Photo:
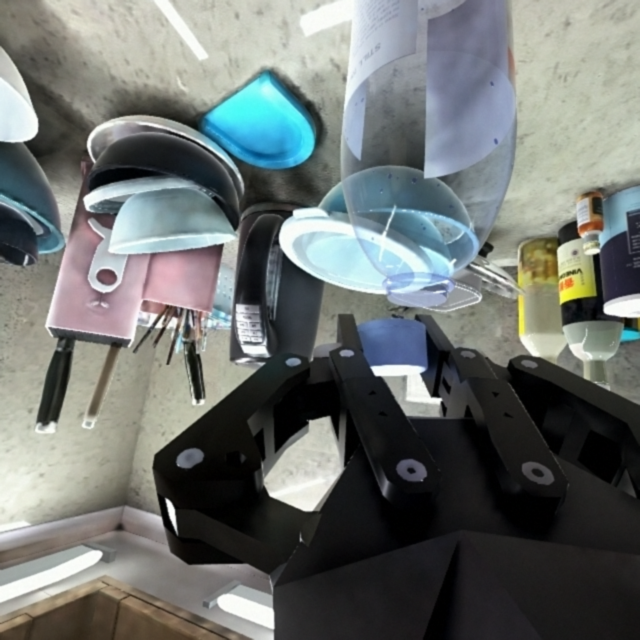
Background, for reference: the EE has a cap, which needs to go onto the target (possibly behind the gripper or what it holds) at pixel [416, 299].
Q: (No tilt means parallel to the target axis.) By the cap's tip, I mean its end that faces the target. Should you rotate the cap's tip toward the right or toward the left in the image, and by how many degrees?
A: Toward the right, 6°

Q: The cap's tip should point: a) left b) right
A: b

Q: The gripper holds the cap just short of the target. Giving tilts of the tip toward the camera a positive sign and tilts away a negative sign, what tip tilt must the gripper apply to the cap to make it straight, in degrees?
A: +3°

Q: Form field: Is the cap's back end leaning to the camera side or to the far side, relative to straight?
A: The back end leans 3° to the camera side.

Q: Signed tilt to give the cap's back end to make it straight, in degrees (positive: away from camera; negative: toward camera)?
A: +3°

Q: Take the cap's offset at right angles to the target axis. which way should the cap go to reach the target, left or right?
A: right

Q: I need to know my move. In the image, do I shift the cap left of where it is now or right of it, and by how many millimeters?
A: Right of it, 11 mm
